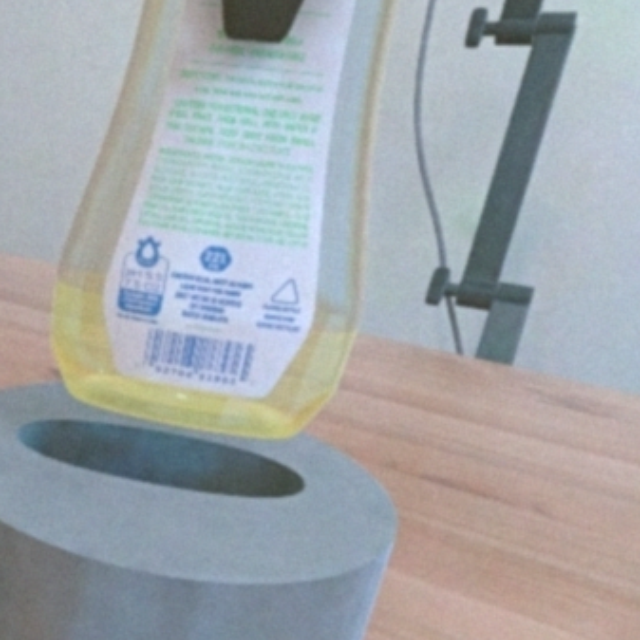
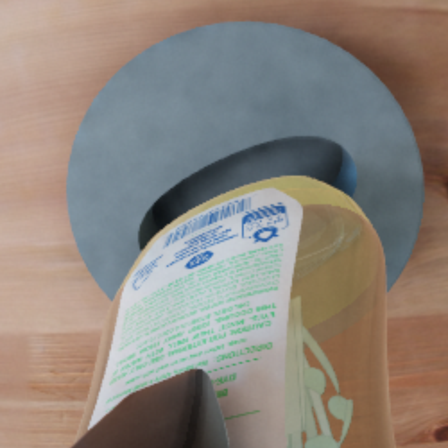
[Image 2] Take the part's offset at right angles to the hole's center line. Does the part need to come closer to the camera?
Yes.
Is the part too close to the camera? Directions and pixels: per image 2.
No.
